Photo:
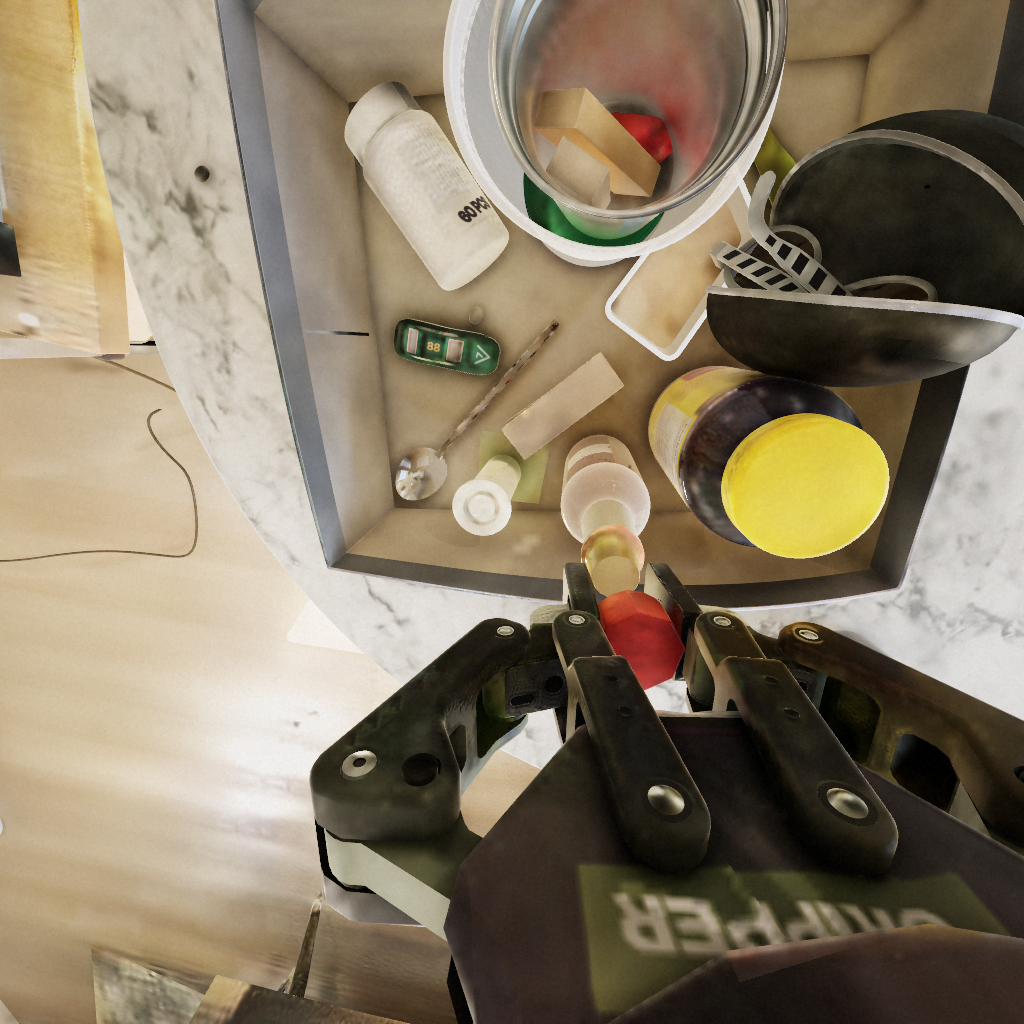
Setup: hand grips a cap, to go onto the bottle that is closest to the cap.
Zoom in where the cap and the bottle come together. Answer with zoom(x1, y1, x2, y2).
zoom(500, 500, 710, 710)
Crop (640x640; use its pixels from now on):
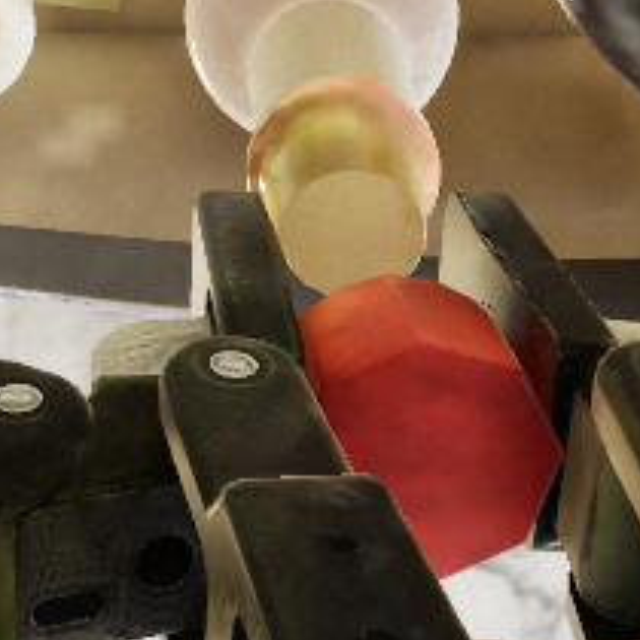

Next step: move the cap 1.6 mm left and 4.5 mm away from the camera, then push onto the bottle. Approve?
No. Tilt the cap's tail end 7.6° left and 3.0° away from the camera, pivoting on its leading end. Then make that move, and push it straight on.
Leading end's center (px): (391, 386)
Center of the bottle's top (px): (352, 235)
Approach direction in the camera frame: [0.13, -0.33, 0.94]
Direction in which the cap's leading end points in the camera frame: [0.01, -0.26, 0.97]
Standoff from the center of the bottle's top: 42.0 mm
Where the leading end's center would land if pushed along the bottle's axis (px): (360, 201)
